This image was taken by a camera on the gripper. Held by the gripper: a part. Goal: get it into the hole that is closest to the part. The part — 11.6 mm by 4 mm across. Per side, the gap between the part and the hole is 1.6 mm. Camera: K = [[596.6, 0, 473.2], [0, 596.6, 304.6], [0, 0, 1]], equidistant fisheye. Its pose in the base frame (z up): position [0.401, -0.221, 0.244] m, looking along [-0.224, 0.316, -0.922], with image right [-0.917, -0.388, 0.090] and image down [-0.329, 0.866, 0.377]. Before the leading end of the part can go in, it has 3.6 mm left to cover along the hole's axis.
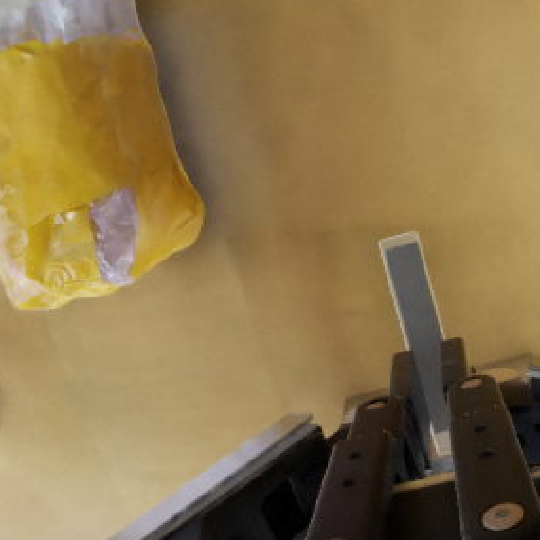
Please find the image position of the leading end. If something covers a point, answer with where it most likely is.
(456, 450)
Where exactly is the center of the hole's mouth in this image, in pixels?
(447, 463)
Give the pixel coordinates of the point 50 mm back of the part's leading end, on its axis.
(413, 298)
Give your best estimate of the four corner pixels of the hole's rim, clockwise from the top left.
(424, 461), (469, 451), (471, 465), (425, 475)
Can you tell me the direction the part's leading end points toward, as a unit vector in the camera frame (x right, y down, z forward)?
[0.24, 0.96, 0.17]
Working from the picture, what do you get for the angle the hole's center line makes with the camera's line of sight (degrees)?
53°
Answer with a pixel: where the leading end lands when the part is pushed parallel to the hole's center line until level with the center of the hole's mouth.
(458, 459)
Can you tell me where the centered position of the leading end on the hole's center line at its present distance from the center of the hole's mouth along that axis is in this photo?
(444, 454)
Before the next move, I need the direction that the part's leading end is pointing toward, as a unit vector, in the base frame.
[-0.57, 0.79, 0.23]
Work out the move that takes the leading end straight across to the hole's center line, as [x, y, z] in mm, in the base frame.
[3.0, 2.2, 0.9]
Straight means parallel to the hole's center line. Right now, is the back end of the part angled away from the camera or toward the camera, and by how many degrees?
Away from the camera, 13 degrees
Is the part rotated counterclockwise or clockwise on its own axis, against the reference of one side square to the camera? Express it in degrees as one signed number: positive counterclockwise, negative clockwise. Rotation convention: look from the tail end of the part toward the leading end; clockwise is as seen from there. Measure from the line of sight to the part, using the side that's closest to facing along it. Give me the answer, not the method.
-6
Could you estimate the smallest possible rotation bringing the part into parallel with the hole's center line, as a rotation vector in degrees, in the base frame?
[-11, -8, 0]
